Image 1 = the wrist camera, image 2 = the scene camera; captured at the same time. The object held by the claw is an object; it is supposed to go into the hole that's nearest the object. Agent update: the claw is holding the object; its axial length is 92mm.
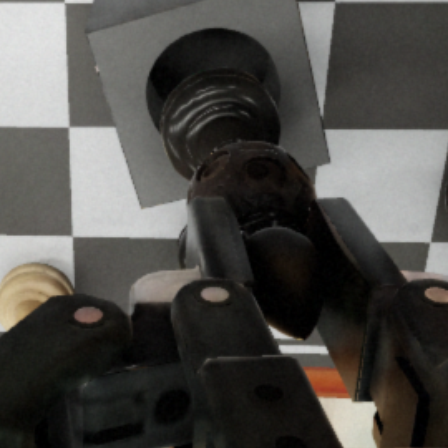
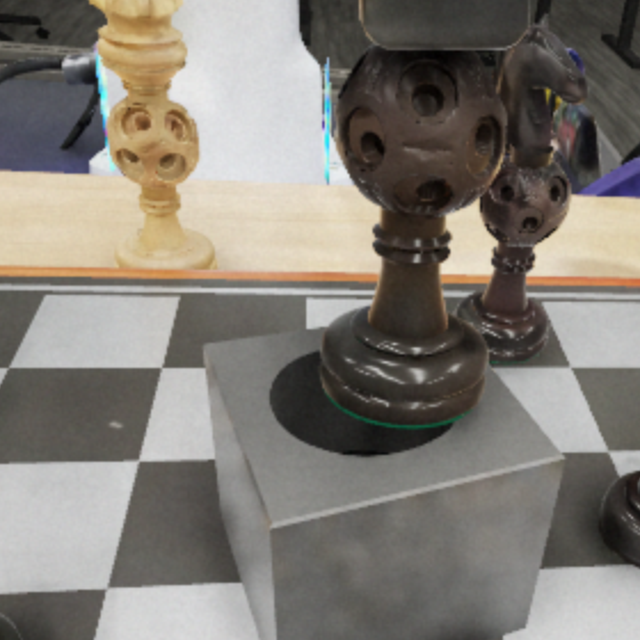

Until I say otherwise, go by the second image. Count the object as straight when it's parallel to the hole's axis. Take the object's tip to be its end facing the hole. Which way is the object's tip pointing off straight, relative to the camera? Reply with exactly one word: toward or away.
toward
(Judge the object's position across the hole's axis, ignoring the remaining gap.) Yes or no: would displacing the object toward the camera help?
Yes
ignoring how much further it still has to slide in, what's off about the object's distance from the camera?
it's too far
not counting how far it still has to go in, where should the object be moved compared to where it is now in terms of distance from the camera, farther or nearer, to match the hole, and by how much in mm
nearer, 1 mm
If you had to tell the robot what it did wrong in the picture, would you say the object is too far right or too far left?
I'd say it's too far right.
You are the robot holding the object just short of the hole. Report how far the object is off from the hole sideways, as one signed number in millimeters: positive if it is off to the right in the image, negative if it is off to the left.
+6 mm
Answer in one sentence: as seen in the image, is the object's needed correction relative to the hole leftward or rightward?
Its needed correction is leftward.
